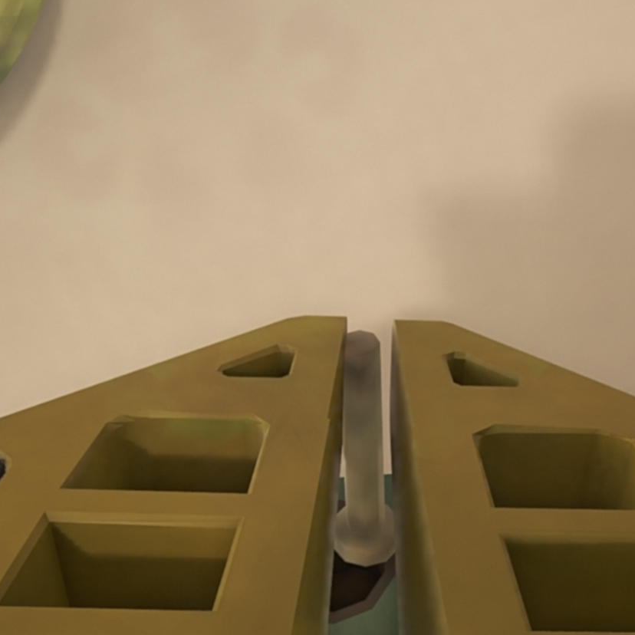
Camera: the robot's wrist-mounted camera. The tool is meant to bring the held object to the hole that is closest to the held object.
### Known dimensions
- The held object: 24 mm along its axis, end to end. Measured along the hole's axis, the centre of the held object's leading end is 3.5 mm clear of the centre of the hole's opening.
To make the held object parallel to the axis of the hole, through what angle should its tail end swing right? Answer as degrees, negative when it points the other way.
-11
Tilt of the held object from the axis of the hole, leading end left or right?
Left
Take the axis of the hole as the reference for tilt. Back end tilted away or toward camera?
away
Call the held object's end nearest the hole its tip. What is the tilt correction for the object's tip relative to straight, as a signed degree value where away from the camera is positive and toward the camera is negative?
+17°
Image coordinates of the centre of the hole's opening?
(334, 558)
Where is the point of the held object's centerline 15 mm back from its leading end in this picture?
(362, 421)
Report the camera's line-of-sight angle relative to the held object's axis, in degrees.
44°
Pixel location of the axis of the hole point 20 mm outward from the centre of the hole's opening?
(300, 460)
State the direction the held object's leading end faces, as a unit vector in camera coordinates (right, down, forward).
[0.03, 0.91, 0.42]
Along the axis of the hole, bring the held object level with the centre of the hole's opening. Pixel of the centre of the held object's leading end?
(370, 556)
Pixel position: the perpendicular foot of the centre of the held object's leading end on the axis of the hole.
(329, 543)
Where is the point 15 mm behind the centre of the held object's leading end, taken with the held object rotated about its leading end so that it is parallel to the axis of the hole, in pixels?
(345, 466)
